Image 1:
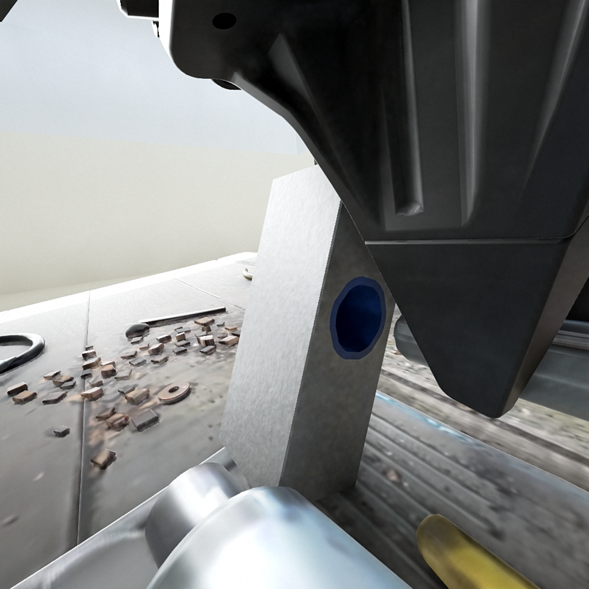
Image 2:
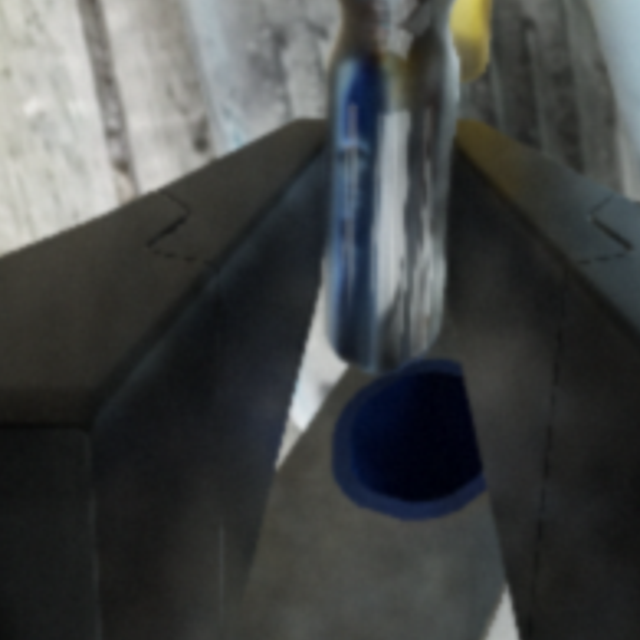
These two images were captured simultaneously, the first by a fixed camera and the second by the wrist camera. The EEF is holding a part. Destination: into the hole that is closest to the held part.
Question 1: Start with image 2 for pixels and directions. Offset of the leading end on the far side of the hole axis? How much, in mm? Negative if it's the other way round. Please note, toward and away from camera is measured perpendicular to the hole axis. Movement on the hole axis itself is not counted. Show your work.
Image 2: leading end at [379, 341], hole at [425, 431]
Image 1: leading end at [407, 329], hole at [360, 319]
Let g be the gap along the axis, d the offset away from image 2's camera, and s the offset to the right in image 2
s ≈ -4.0 mm
In image 2 it looks 10.6 mm out along the axis: 0.73 g + 0.69 d + 0.01 s = 10.6
In image 1 it looks -0.6 mm across the axis (down is positive): 0.8 d + 0.6 s = -0.6
Solving: g = 12.4 mm, d = 2.2 mm
Answer: 2.2

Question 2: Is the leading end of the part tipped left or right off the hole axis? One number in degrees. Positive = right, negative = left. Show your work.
Leading end at [379, 341]
30 mm back along its center line: [390, 137]
If it were straight, that would be at [345, 123]
The difference has a component of 42.3 px right
At about 8.77 px/mm, that's 42.3 / 8.77 = 4.8 mm
Its rear end leans asin(4.8 / 30) = 9° that way, so its leading end points left
Answer: -9

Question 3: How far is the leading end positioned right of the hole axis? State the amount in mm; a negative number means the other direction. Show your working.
Leading end at [379, 341], hole at [425, 431]
Gap along the axis ≈ 12.5 mm
Pushed straight in, it lands at [392, 425]
Its miss has a component of 31.7 px left
Scale that way ≈ 8.0 px/mm
Offset = 31.7 / 8.0 = 4.0 mm
Answer: -4.0

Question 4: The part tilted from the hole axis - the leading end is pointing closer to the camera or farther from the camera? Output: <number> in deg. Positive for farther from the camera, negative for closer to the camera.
8

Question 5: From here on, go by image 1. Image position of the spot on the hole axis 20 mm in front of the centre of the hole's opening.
[425, 336]

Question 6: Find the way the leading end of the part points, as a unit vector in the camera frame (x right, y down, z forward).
[-0.41, -0.08, 0.91]

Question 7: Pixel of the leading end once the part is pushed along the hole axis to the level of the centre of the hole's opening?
[370, 319]
